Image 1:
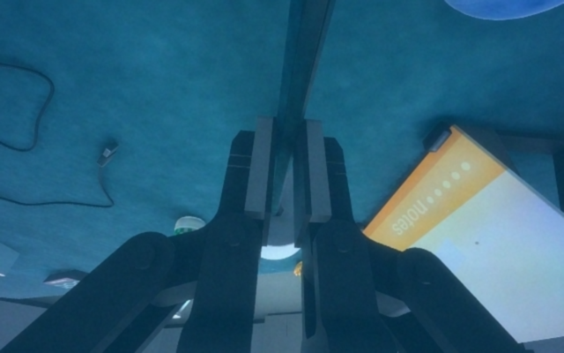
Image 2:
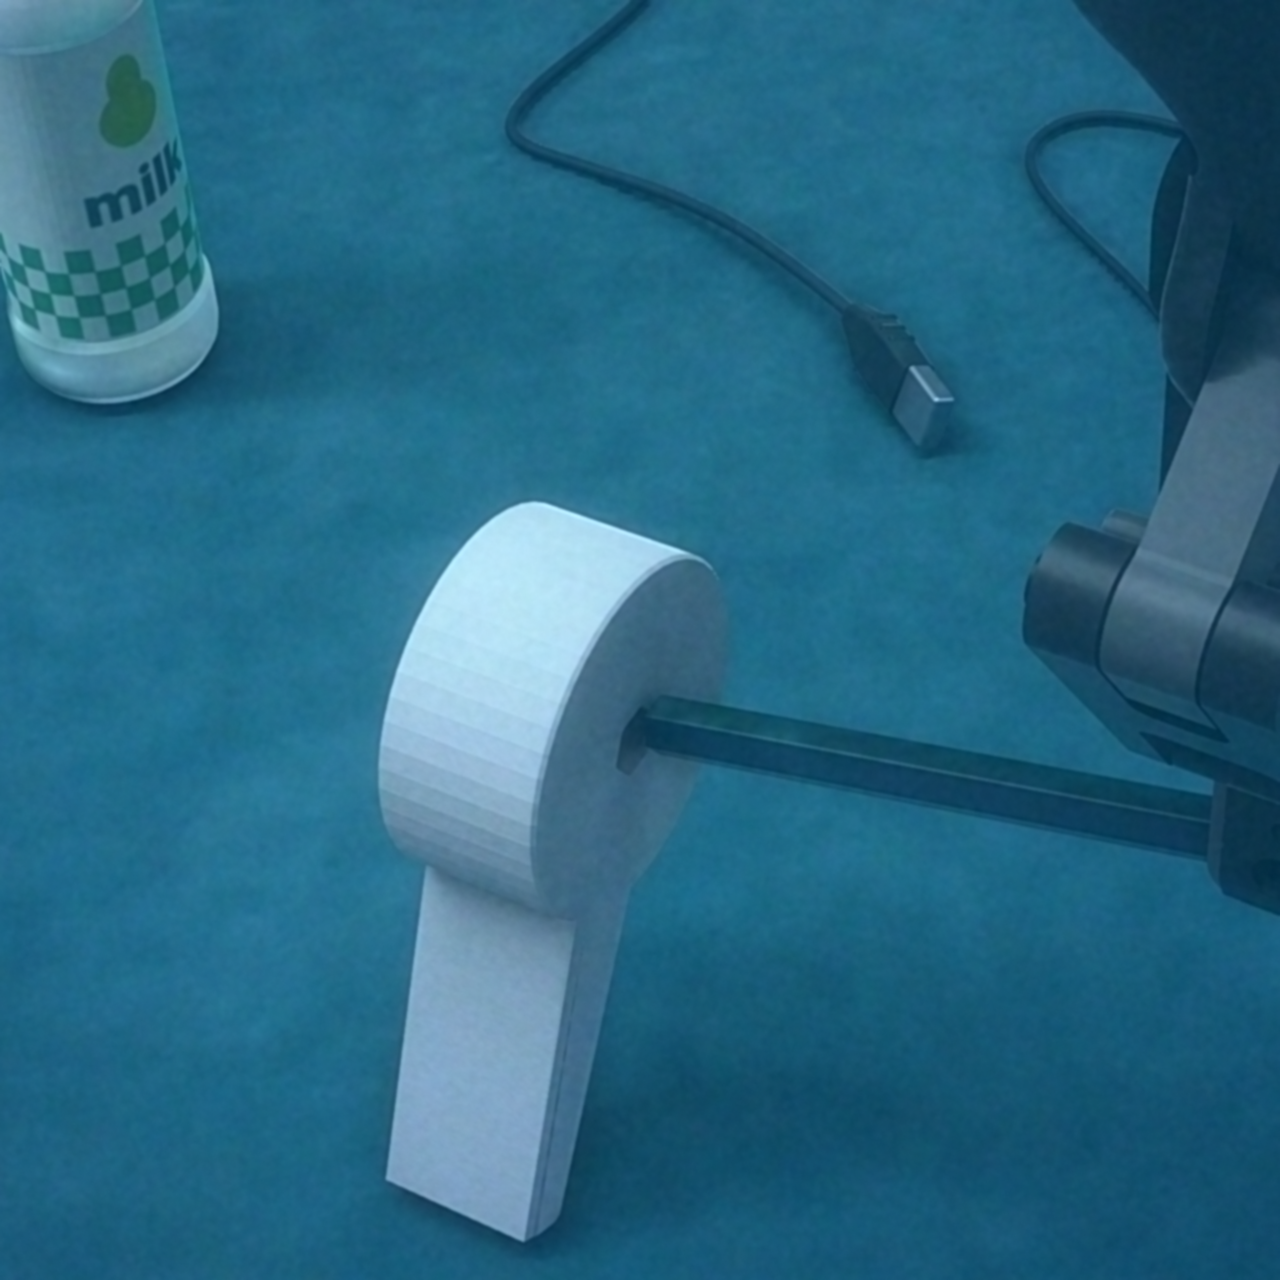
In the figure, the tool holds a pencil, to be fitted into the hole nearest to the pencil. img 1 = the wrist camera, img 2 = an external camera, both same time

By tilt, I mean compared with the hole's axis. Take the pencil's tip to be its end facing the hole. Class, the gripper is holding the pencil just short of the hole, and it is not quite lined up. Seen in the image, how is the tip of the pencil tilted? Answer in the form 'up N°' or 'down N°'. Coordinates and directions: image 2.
down 8°
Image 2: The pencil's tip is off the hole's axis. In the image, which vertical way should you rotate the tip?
Up
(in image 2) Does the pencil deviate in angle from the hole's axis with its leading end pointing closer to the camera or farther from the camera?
farther
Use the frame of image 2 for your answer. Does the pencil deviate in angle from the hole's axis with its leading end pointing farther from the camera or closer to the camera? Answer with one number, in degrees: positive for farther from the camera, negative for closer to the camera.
+10
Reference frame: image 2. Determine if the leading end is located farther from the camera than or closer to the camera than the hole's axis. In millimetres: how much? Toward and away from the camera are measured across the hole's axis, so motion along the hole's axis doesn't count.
0.4 mm farther
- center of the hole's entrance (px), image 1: (276, 209)
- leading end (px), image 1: (272, 210)
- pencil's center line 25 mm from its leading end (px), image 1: (274, 198)
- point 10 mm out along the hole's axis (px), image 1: (277, 202)
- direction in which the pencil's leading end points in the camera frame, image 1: [-0.08, 0.37, 0.92]
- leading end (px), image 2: (659, 724)
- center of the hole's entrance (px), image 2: (636, 740)
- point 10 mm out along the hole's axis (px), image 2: (700, 764)
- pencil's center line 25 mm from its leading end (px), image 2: (817, 754)
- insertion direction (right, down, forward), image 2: [-0.86, -0.31, 0.40]
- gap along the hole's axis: 2.2 mm
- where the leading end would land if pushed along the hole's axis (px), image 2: (645, 719)
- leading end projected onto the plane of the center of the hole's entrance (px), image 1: (272, 211)
